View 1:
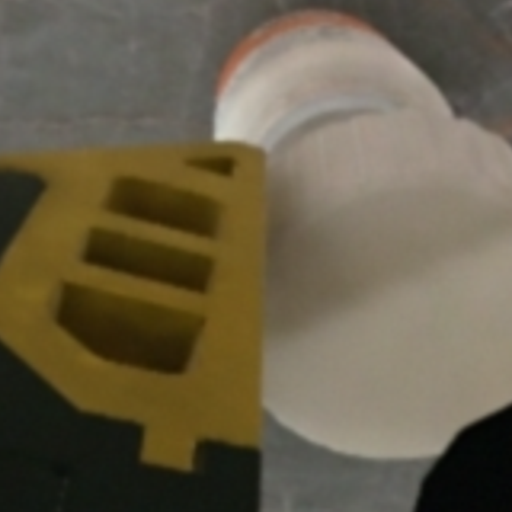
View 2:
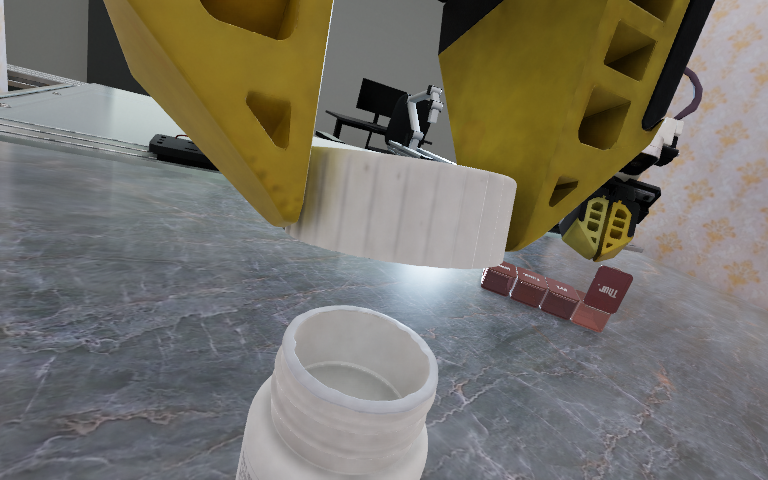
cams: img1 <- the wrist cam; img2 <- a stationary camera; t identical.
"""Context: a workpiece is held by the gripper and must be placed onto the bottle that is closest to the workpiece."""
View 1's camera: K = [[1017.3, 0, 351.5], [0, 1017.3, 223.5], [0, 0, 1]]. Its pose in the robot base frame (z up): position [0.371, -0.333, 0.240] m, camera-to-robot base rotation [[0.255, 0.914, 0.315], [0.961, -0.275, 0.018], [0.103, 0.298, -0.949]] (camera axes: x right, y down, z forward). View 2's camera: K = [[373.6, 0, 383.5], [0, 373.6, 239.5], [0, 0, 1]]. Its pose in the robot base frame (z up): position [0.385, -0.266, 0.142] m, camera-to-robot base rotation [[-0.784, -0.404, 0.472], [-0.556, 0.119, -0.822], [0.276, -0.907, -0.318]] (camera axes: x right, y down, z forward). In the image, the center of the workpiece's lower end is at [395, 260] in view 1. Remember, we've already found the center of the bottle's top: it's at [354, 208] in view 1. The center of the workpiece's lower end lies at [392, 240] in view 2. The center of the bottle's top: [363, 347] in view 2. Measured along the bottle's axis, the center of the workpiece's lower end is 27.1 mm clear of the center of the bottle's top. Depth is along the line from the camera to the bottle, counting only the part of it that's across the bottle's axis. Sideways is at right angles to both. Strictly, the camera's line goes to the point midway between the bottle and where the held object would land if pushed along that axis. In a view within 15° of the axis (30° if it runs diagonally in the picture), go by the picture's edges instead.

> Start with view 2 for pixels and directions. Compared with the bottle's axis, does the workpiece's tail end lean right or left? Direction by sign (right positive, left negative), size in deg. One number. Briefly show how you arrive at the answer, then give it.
Leading end at [392, 240]
10 mm back along its center line: [400, 189]
If it were straight, that would be at [407, 192]
The difference has a component of 7.8 px left
At about 5.27 px/mm, that's 7.8 / 5.27 = 1.5 mm
Its tail end leans asin(1.5 / 10) = 9° that way, so its leading end points right
=> -9

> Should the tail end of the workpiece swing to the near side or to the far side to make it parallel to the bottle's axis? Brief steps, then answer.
Leading end at [392, 240]
10 mm back along its center line: [400, 189]
If it were straight, that would be at [407, 192]
The difference has a component of 1.6 px to the far side
At about 0.97 px/mm, that's 1.6 / 0.97 = 1.6 mm
Its tail end leans asin(1.6 / 10) = 9° that way, so its leading end points to the near side
=> near side

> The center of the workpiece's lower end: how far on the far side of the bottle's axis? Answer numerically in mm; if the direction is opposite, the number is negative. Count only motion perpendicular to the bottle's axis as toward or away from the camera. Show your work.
View 2: leading end at [392, 240], bottle at [363, 347]
View 1: leading end at [395, 260], bottle at [354, 208]
Let g be the gap along the axis, d the offset away from view 2's camera, and s the offset to the right in view 2
s ≈ -0.9 mm
In view 2 it looks 20.8 mm out along the axis: 0.82 g + 0.57 d = 20.8
In view 1 it looks 2.7 mm across the axis (right is positive): -0.92 d - 0.4 s = 2.7
Solving: g = 27.1 mm, d = -2.5 mm
=> -2.5
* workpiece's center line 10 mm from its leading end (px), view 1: [406, 304]
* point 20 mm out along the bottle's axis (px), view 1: [369, 250]
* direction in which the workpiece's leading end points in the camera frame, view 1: [-0.08, -0.50, 0.86]
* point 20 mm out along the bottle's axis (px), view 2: [388, 269]
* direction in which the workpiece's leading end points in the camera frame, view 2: [-0.15, 0.98, 0.15]
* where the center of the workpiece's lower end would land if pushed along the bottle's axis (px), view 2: [357, 352]
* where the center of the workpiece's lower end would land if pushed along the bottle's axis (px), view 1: [370, 201]
